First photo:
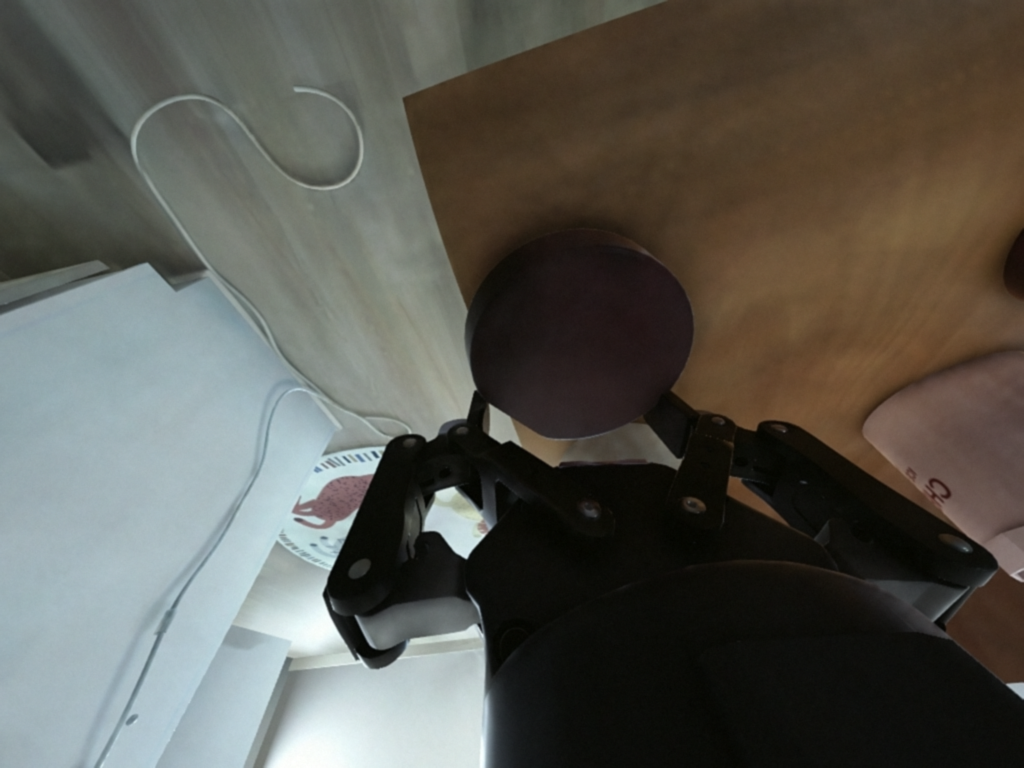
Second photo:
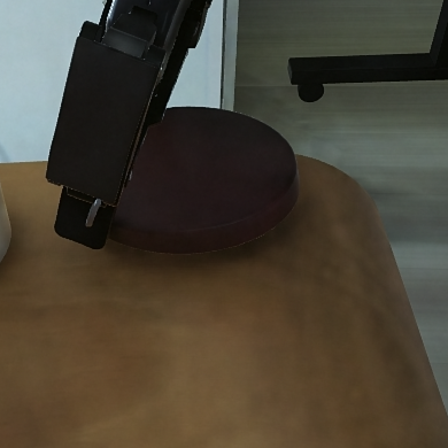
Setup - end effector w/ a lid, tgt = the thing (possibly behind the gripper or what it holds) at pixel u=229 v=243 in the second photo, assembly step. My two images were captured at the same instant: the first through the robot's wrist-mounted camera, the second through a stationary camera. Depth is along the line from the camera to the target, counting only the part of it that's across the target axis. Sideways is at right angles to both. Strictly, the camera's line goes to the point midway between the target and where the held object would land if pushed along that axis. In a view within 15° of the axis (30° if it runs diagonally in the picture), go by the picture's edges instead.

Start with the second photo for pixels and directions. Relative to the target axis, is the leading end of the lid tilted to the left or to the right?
Right
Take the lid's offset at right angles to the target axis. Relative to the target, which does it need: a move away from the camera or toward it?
toward
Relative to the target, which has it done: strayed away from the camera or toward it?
away
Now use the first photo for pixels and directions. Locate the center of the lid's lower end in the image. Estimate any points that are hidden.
(567, 345)
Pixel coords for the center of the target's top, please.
(626, 285)
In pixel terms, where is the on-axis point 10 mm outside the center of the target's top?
(634, 294)
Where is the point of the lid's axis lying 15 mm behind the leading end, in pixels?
(573, 365)
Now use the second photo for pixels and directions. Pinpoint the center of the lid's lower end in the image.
(185, 186)
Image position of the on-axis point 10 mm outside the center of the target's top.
(230, 225)
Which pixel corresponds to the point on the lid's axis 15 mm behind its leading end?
(184, 159)
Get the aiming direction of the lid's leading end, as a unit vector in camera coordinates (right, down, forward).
[0.09, 0.75, 0.65]
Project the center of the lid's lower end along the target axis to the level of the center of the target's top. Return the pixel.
(185, 200)
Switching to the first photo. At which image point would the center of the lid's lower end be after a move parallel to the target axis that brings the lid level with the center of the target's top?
(563, 336)
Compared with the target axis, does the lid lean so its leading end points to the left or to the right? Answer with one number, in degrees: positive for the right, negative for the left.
+1
